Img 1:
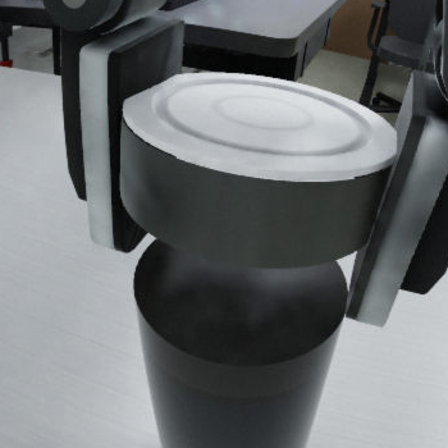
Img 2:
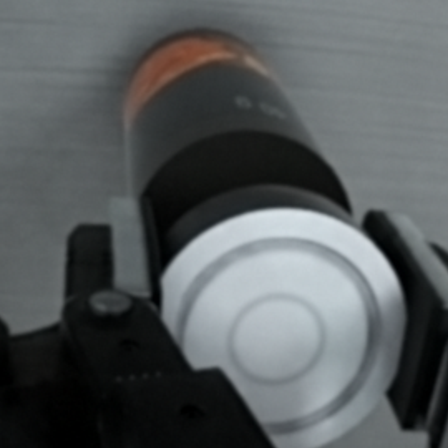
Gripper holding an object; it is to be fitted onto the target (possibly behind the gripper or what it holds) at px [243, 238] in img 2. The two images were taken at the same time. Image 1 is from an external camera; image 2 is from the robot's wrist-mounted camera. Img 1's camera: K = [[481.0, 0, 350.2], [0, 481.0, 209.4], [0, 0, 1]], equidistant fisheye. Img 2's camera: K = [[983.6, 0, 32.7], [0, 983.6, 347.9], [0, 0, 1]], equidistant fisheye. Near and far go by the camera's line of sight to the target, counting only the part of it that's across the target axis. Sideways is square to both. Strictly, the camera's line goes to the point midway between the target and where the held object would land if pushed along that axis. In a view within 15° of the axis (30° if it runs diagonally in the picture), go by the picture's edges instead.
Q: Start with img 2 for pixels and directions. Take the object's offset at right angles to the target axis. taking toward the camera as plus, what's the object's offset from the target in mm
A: -2.6 mm
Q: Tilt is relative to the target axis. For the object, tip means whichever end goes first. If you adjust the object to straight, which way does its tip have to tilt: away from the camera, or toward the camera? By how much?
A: Toward the camera, 5 degrees
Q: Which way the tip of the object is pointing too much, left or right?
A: It points too much to the left.
